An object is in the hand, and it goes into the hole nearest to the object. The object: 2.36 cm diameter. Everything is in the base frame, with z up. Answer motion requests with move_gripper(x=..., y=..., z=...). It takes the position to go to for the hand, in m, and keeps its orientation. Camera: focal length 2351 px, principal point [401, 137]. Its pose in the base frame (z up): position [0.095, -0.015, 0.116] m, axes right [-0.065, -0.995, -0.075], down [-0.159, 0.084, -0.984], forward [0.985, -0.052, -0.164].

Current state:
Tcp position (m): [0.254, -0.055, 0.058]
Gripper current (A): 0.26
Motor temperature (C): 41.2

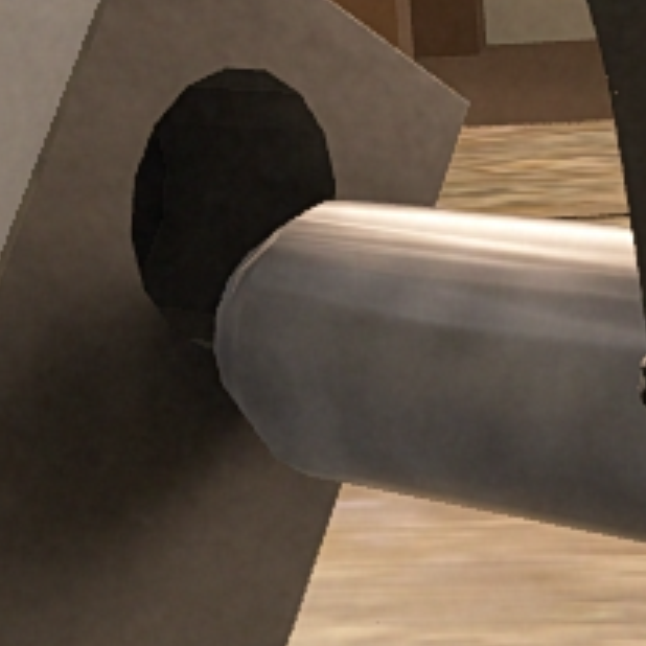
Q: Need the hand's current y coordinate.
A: -0.055 m

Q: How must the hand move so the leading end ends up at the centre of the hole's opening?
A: move_gripper(x=0.256, y=-0.053, z=0.069)

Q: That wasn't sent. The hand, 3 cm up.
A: move_gripper(x=0.254, y=-0.055, z=0.088)

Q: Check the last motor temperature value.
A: 41.2 C
